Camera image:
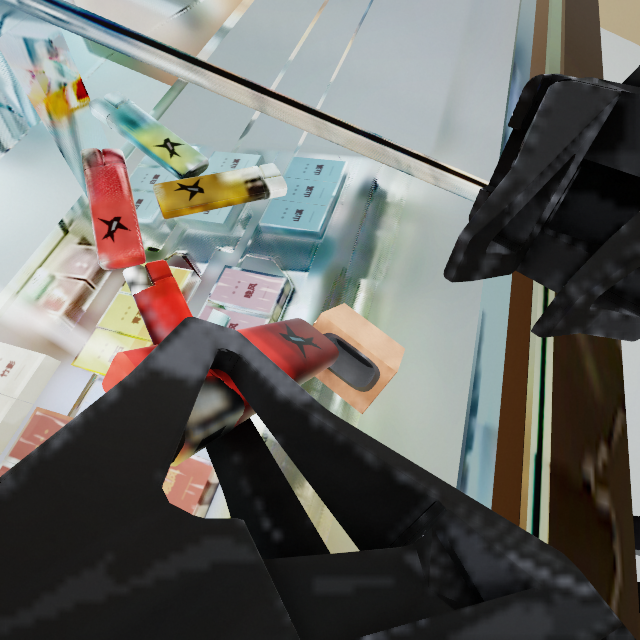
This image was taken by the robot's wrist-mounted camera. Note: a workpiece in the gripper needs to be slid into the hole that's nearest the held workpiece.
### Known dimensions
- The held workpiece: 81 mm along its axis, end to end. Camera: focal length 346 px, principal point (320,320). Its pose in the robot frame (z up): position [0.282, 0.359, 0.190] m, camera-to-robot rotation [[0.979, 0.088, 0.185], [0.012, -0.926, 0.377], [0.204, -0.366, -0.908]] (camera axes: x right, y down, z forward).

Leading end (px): (314,341)
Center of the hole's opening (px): (345,362)
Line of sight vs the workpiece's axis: 24 degrees
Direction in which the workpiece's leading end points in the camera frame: [0.37, -0.09, 0.93]
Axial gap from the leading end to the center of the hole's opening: 14.8 mm
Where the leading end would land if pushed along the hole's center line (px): (325,334)
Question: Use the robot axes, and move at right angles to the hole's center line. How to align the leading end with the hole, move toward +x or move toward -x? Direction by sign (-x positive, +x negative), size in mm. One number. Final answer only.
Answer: -9.4
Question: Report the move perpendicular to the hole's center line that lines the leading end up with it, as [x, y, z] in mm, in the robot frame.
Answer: [9.4, -11.4, -1.7]
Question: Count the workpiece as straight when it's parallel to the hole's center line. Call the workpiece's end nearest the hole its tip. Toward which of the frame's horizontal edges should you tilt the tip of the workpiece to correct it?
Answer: Toward the top edge
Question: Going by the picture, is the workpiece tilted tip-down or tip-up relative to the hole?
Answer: tip-down
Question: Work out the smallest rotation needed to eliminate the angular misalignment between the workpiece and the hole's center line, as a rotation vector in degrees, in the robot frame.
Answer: [2, 3, 3]
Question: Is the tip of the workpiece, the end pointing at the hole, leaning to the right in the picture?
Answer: Yes
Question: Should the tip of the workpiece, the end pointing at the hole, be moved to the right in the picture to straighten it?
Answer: No
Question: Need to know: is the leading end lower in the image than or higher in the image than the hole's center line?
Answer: Higher
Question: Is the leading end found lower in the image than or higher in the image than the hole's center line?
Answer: Higher
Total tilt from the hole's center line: 5 degrees
